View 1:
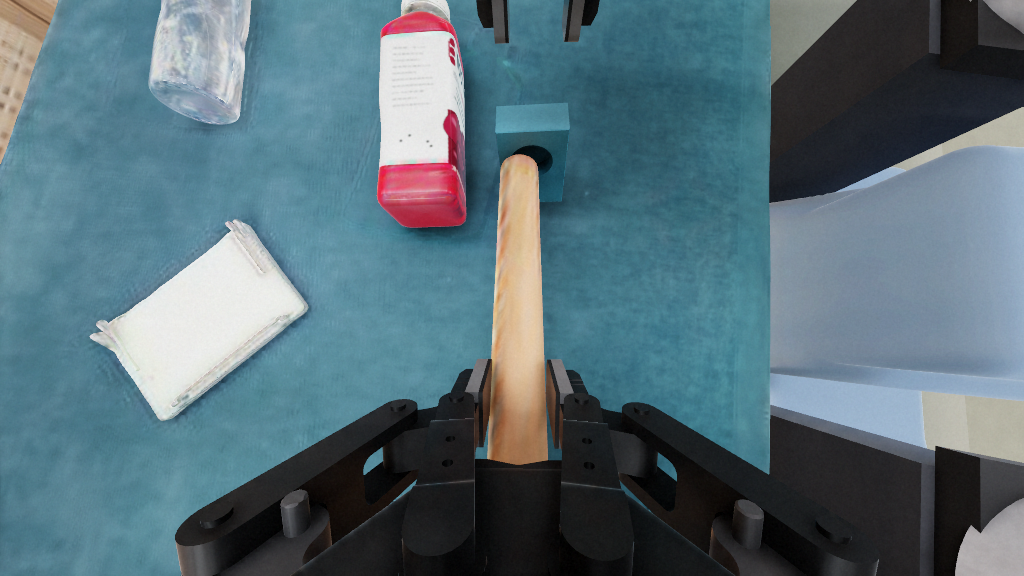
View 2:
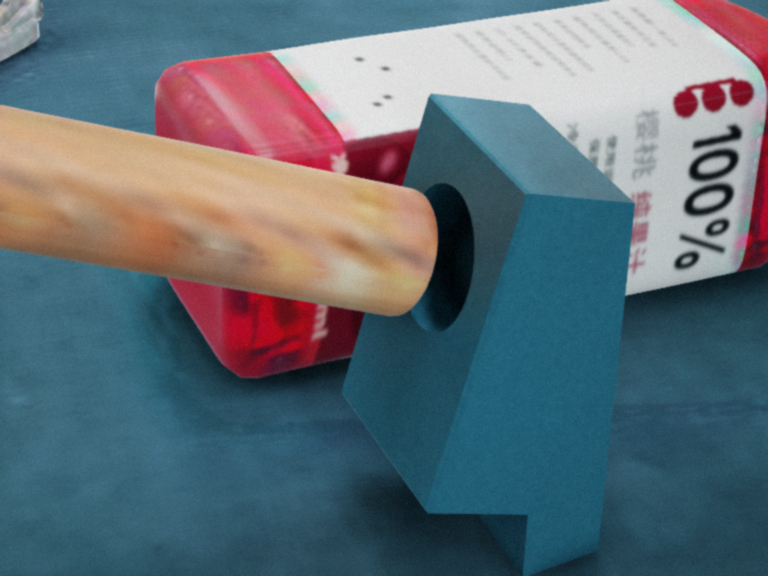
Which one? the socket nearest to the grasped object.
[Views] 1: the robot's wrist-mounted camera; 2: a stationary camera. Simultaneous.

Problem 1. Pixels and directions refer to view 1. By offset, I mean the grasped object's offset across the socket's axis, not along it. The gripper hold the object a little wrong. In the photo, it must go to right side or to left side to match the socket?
Right side
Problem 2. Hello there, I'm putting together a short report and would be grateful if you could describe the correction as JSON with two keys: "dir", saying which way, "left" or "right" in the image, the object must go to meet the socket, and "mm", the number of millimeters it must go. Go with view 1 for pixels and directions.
{"dir": "right", "mm": 8.3}
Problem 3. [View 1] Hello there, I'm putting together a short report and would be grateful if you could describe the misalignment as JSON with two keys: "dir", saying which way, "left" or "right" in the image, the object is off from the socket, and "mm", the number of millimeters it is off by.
{"dir": "left", "mm": 8.3}
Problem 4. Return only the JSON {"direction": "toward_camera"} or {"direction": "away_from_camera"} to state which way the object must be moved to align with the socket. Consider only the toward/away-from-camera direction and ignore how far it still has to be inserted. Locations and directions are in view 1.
{"direction": "toward_camera"}
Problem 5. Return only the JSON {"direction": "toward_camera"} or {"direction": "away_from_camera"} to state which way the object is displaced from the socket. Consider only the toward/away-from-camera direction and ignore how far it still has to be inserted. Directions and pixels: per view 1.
{"direction": "away_from_camera"}
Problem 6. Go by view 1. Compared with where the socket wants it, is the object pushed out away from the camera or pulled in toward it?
Pushed out
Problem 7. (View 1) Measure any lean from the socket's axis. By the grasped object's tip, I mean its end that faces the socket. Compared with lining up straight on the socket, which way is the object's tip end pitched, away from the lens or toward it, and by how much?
Away from the lens, 6°
